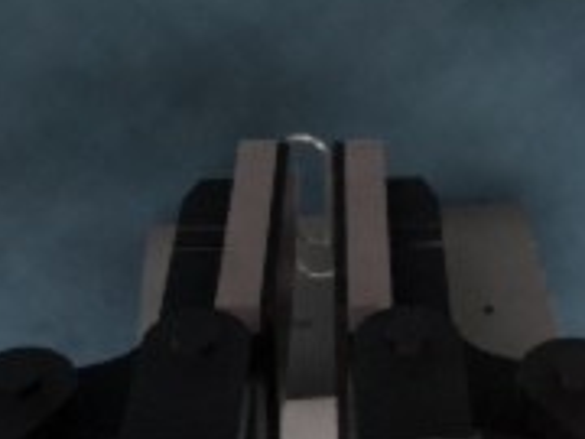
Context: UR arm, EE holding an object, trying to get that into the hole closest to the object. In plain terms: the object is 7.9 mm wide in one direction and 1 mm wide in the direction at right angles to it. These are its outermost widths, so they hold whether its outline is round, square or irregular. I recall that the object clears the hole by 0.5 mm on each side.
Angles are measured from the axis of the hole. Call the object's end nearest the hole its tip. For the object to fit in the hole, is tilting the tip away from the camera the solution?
No
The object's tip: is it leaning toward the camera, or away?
away
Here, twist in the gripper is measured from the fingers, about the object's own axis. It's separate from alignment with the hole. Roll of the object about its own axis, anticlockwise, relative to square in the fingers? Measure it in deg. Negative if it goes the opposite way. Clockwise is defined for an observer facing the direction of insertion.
-16
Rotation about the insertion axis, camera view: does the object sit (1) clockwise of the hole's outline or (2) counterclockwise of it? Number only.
1
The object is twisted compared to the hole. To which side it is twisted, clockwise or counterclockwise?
Clockwise
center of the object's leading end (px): (315, 275)
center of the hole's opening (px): (284, 325)
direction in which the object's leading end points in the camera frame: [-0.03, 0.71, 0.71]
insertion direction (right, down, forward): [-0.01, 0.83, 0.56]
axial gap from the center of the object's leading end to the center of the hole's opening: 9.7 mm
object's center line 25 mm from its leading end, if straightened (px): (308, 132)
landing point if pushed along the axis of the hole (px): (318, 325)
